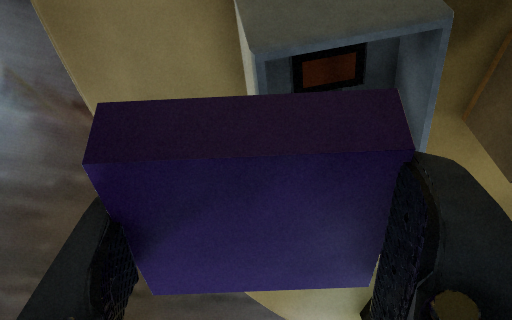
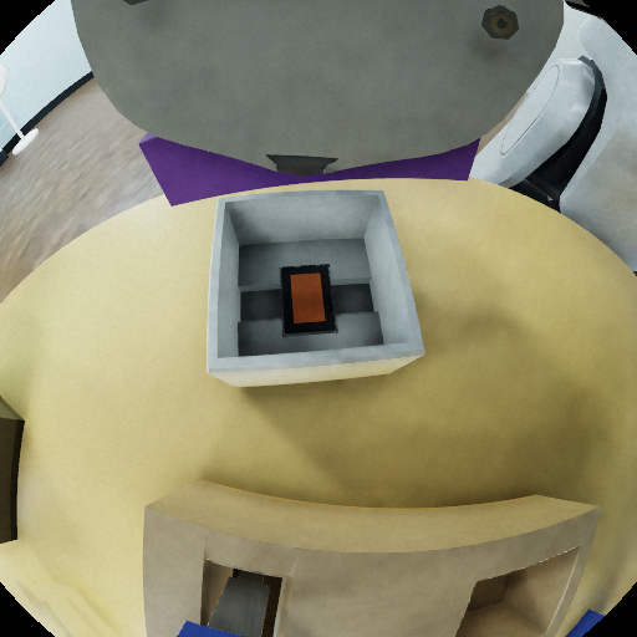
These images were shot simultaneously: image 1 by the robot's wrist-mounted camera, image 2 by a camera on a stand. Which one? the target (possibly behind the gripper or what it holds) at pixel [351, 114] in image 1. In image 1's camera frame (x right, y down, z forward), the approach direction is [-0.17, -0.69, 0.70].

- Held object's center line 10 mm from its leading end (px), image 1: [254, 213]
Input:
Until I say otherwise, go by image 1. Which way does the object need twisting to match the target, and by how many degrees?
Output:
Counterclockwise, 3°
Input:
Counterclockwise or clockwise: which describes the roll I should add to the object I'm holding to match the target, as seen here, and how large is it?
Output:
Counterclockwise, 3°.
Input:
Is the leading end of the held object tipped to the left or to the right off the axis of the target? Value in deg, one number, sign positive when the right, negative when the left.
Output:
10
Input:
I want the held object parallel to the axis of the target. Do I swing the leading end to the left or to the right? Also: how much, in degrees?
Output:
10° left
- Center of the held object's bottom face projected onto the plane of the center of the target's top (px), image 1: [241, 128]
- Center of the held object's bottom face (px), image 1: [253, 182]
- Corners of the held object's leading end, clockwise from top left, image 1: [96, 101], [397, 87], [360, 236], [158, 244]
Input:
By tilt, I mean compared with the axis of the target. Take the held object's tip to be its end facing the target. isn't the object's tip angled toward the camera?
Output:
yes
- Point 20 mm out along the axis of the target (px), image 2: [311, 215]
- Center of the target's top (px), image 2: [309, 261]
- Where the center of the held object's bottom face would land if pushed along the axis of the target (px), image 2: [309, 176]
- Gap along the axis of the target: 23 mm
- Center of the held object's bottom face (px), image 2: [312, 122]
